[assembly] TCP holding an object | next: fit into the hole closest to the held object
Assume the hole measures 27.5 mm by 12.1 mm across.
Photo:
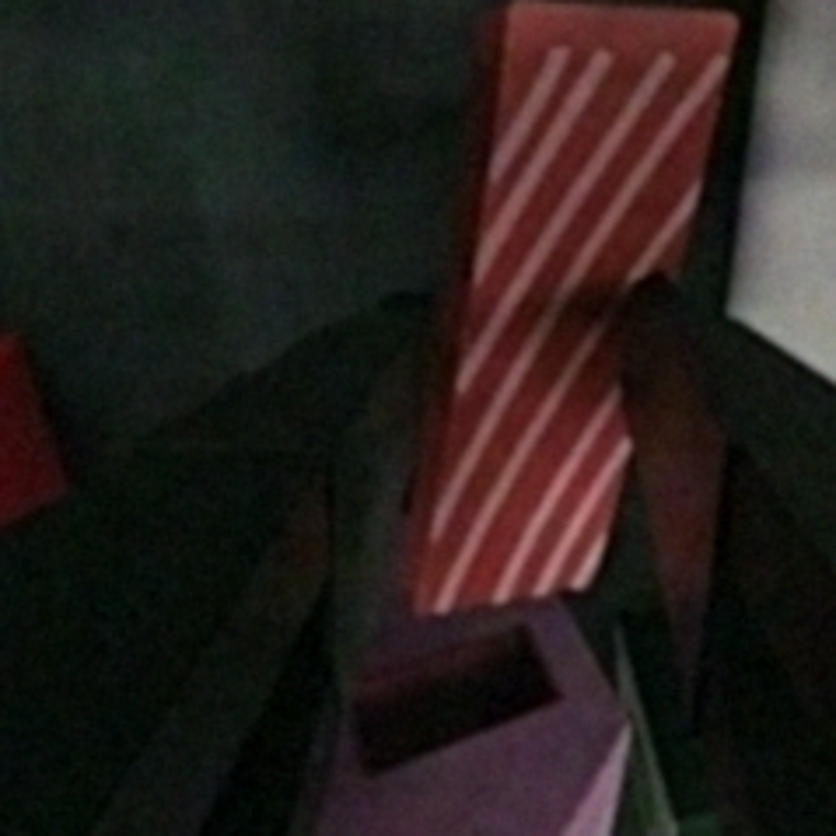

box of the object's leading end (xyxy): [400, 533, 591, 620]
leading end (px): x=496, y=574
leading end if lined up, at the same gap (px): x=462, y=581

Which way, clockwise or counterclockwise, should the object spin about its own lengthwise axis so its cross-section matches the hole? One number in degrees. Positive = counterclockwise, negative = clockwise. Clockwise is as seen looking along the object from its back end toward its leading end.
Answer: 6

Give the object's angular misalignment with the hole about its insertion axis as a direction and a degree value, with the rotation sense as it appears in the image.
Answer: clockwise 6 deg

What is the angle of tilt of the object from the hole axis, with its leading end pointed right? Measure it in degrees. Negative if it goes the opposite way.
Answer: -4
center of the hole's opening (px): x=453, y=693
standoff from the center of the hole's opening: 2.2 cm
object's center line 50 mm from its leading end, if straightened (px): x=530, y=248

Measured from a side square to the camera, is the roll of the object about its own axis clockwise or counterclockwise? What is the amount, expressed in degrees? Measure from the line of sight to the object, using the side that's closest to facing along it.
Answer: counterclockwise, 28°

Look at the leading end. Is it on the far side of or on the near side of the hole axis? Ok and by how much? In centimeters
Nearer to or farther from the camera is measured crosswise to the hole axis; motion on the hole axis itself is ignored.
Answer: far side, 0.2 cm

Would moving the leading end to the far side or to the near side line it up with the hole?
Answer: near side
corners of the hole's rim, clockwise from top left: x=347, y=687, x=522, y=626, x=558, y=699, x=371, y=773
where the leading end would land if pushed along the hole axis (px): x=484, y=685
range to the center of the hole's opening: 14.4 cm

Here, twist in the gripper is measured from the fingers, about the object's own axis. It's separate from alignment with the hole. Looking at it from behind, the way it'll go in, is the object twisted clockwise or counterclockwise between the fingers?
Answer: counterclockwise
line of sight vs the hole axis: 34°

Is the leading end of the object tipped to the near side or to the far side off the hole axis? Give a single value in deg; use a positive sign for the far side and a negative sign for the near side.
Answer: 1
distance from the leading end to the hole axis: 0.5 cm
